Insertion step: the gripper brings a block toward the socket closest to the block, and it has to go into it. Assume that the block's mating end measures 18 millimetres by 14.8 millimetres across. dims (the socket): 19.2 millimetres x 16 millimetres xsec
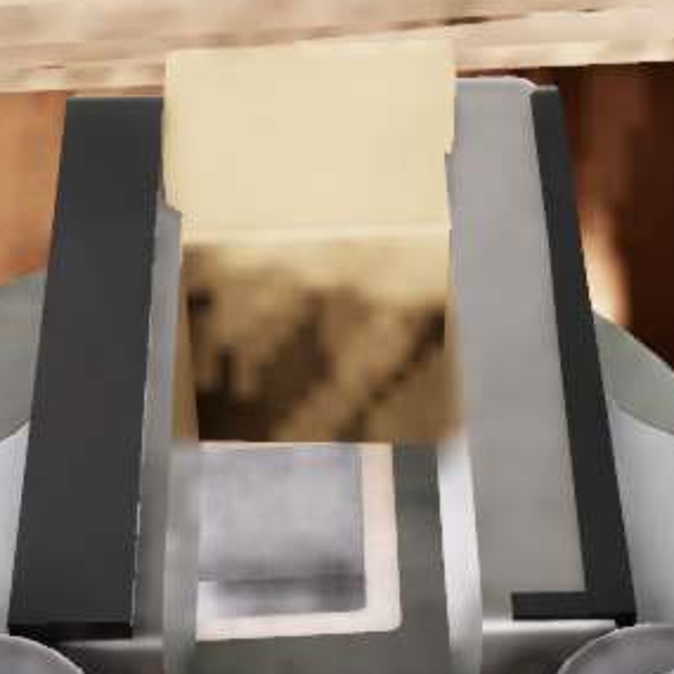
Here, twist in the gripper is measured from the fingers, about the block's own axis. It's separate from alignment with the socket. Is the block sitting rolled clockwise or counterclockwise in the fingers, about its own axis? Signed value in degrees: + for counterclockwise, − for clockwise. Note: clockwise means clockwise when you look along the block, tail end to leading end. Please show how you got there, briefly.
Across its leading end, its midline runs from [176, 345] to [461, 348]
Square in the fingers, that would run from [176, 346] to [461, 347]
So it's rolled about 1° clockwise
Answer: -1
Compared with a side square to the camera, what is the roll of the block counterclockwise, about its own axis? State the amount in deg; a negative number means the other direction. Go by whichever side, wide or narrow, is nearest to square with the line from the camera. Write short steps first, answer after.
Across its leading end, its midline runs from [176, 345] to [461, 348]
Square to the camera, that would run from [177, 341] to [461, 352]
So it's rolled about 2° counterclockwise
Answer: +2
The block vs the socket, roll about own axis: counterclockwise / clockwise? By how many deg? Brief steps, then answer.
Across its leading end, its midline runs from [176, 345] to [461, 348]
Matched to the socket, that would run from [176, 346] to [461, 348]
So it's rolled about 0°
Answer: 0°
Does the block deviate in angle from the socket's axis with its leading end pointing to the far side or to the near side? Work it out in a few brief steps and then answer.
Leading end at [319, 347]
20 mm back along its center line: [327, 127]
If it were straight, that would be at [294, 70]
The difference has a component of 49.2 px to the near side
At about 9.1 px/mm, that's 49.2 / 9.1 = 5.4 mm
Its tail end leans asin(5.4 / 20) = 16° that way, so its leading end points to the far side
Answer: far side
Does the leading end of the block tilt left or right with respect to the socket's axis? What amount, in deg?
left, 4°
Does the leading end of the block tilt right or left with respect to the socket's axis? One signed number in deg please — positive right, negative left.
-4
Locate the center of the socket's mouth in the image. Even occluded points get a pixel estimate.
[218, 530]
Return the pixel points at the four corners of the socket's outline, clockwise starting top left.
[84, 457], [361, 441], [366, 611], [60, 627]
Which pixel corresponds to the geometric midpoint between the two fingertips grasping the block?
[315, 193]
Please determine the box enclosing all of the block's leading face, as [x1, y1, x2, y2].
[171, 253, 468, 448]
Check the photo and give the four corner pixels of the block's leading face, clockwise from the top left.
[181, 253], [455, 256], [468, 448], [171, 445]
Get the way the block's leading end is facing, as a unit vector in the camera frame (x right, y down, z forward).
[-0.01, 0.71, 0.71]
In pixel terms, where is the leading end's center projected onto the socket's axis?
[196, 358]
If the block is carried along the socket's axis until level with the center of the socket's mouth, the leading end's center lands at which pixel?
[334, 518]
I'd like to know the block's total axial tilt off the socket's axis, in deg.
16°
